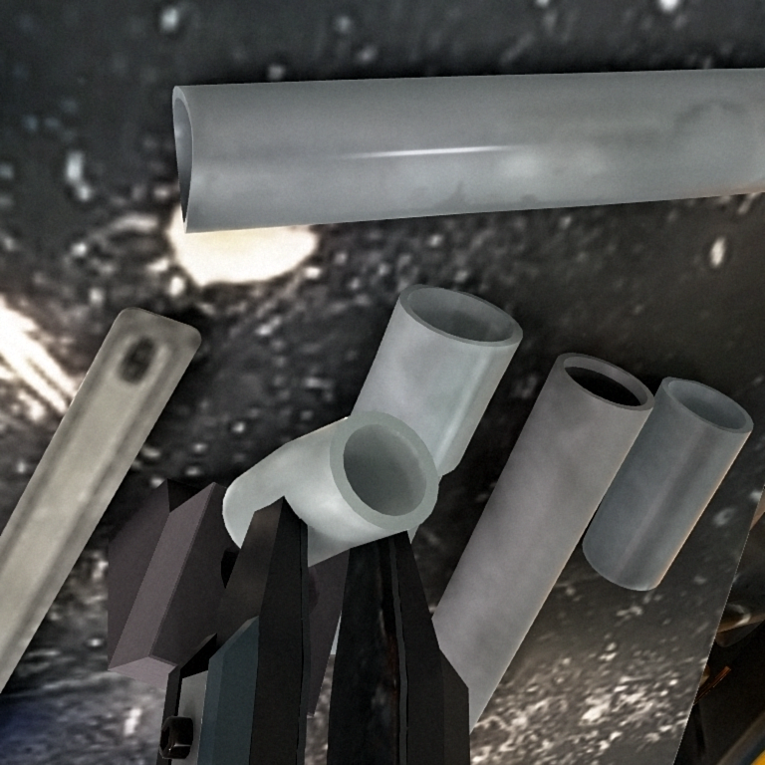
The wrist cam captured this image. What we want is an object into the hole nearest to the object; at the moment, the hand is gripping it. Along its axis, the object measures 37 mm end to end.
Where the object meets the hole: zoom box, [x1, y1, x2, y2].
[0, 345, 420, 765]
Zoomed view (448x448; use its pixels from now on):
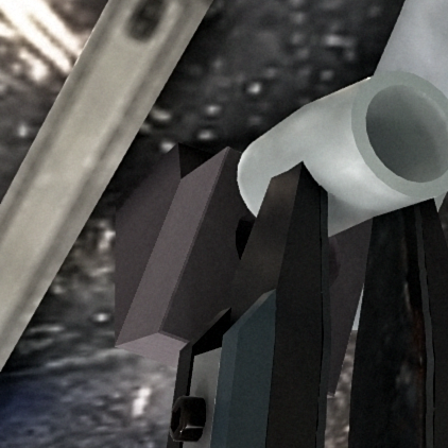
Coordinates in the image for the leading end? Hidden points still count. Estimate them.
[296, 186]
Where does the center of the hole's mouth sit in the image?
[289, 247]
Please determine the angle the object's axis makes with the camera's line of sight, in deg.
27.6°
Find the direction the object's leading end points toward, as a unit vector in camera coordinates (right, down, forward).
[-0.52, 0.33, 0.79]
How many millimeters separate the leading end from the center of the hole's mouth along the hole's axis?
30 mm
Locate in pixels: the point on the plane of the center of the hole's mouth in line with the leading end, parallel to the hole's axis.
[229, 221]
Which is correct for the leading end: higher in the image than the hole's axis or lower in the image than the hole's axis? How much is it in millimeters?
Higher, 10 mm
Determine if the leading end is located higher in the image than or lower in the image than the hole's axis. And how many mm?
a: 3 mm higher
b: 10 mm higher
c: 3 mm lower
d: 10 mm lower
b
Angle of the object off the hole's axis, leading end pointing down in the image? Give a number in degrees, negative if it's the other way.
-1.4
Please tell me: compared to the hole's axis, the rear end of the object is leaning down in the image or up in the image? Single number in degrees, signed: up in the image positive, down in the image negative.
-1.4
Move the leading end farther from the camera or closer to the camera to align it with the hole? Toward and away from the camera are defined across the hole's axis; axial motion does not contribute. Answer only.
Farther
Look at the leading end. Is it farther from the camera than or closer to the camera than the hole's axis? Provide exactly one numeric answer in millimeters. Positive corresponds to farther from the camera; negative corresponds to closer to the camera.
-9
